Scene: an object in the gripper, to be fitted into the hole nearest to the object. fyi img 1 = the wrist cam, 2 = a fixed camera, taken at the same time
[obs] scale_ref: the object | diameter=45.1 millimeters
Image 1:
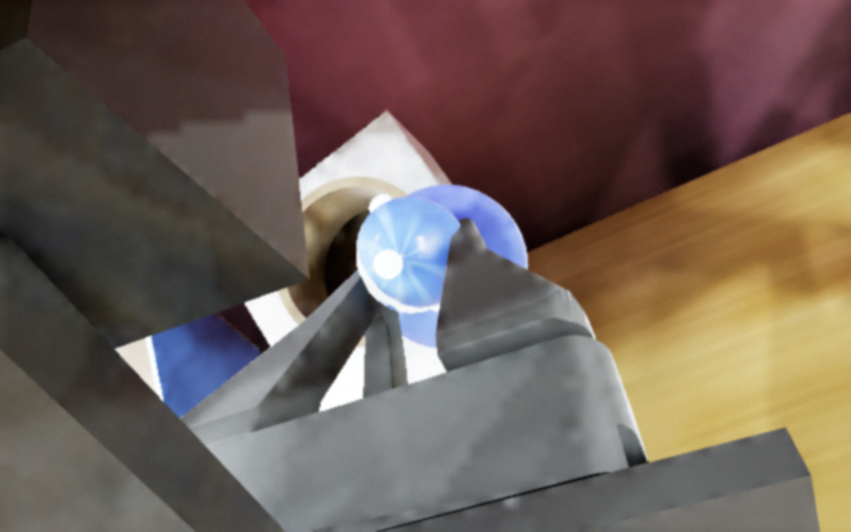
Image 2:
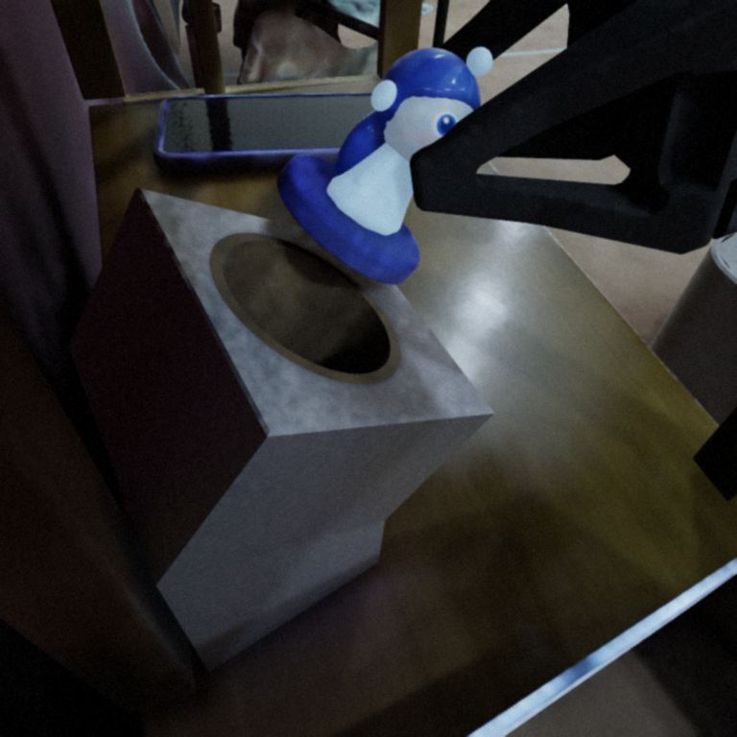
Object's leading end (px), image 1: (447, 266)
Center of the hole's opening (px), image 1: (352, 260)
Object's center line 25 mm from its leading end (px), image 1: (424, 264)
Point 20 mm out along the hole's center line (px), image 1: (327, 253)
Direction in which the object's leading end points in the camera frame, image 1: [0.26, 0.03, 0.97]
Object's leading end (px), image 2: (345, 227)
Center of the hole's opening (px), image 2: (311, 303)
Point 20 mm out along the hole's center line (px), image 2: (356, 238)
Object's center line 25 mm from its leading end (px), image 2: (401, 154)
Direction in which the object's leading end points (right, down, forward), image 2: [-0.61, 0.64, 0.47]
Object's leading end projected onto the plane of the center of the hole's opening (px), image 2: (328, 252)
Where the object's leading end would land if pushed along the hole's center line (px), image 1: (454, 269)
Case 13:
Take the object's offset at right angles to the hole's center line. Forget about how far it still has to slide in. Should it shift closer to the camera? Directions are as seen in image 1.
No
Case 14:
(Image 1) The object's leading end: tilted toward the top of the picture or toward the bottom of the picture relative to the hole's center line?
Up
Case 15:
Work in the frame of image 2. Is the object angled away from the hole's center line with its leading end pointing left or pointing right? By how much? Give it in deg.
4 deg left
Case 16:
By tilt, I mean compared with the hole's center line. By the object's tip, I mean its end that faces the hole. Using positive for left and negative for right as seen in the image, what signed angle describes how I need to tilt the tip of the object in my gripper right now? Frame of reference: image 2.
-4°
